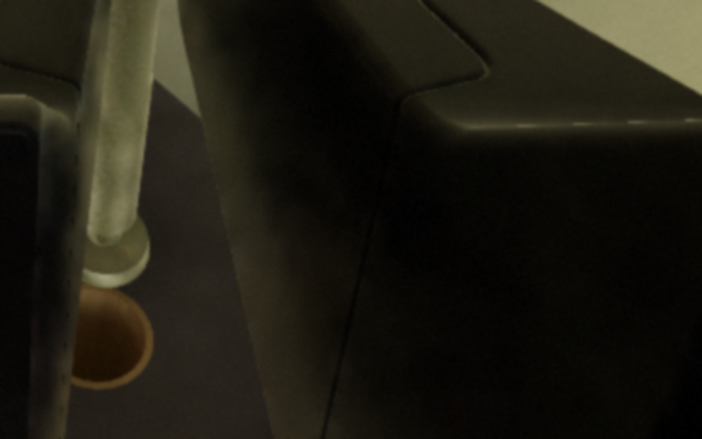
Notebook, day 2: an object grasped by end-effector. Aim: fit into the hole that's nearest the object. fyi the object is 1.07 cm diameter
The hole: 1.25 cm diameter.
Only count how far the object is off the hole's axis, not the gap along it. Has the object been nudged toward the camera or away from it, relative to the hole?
Away from it

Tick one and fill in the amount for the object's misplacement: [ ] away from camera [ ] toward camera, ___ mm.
Away from camera, 1.5 mm

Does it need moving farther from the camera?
No.

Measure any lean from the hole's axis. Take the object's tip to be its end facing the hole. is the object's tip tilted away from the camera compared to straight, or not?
yes

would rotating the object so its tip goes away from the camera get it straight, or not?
no
